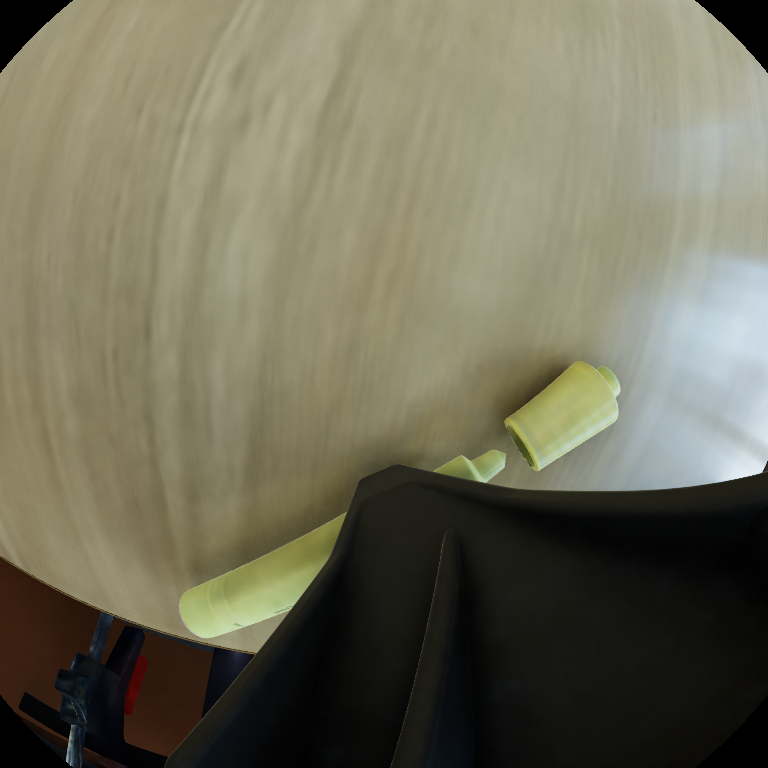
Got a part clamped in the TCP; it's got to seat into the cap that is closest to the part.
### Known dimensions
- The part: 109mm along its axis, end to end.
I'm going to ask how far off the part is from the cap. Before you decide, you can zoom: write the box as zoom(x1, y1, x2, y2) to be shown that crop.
zoom(460, 390, 570, 500)
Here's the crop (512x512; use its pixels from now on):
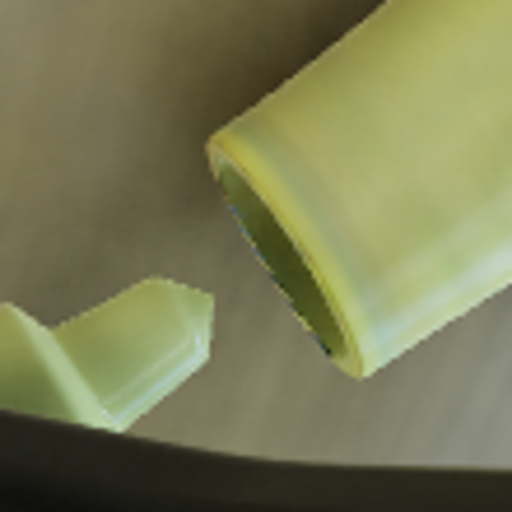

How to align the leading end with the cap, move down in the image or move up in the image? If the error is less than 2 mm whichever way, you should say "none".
none

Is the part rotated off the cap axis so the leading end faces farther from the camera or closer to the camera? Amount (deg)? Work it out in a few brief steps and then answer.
If it were straight, the part would be seen about 85° from end-on
It's seen about 84° from end-on
Its back end leans 85 - 84 = 1° closer to the camera, so its leading end points farther from the camera
=> 1° farther

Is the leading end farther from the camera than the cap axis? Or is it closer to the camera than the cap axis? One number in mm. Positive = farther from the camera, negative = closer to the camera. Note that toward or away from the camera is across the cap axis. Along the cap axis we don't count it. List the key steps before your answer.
Leading end at [212, 295], cap at [283, 260]
Gap along the axis ≈ 4.5 mm
Pushed straight in, it lands at [285, 246]
Its miss has a component of 9.7 px closer to the camera
Scale that way ≈ 2.71 px/mm
Offset = 9.7 / 2.71 = 3.6 mm
=> -3.6

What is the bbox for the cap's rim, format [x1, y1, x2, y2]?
[219, 161, 347, 358]

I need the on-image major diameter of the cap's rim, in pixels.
233

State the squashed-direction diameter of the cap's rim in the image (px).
33

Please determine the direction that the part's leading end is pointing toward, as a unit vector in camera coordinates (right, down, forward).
[0.83, -0.56, -0.08]

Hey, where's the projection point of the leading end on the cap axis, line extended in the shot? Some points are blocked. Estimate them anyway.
[213, 307]

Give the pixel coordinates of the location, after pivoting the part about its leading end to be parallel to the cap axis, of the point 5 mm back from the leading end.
[131, 348]
